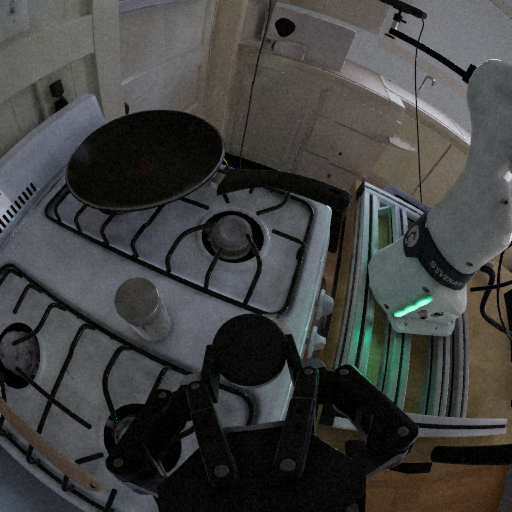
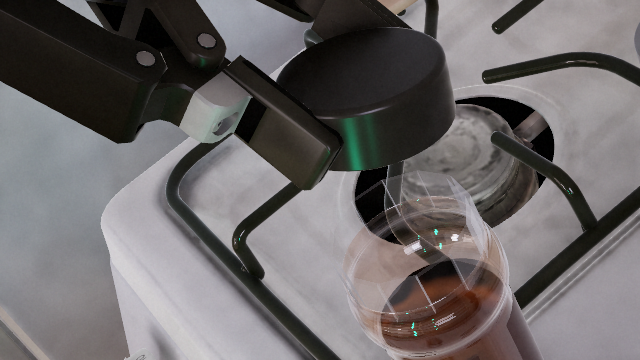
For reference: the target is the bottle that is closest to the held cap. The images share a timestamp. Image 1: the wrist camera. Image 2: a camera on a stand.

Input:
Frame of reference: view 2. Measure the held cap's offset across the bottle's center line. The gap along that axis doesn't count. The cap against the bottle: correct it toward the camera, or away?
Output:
toward the camera
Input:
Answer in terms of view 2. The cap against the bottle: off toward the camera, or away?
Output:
away
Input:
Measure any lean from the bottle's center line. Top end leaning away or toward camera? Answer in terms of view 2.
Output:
away
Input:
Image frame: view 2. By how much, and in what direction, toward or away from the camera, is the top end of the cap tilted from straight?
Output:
5° away from the camera
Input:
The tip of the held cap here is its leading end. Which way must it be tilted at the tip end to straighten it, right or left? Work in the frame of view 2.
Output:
right
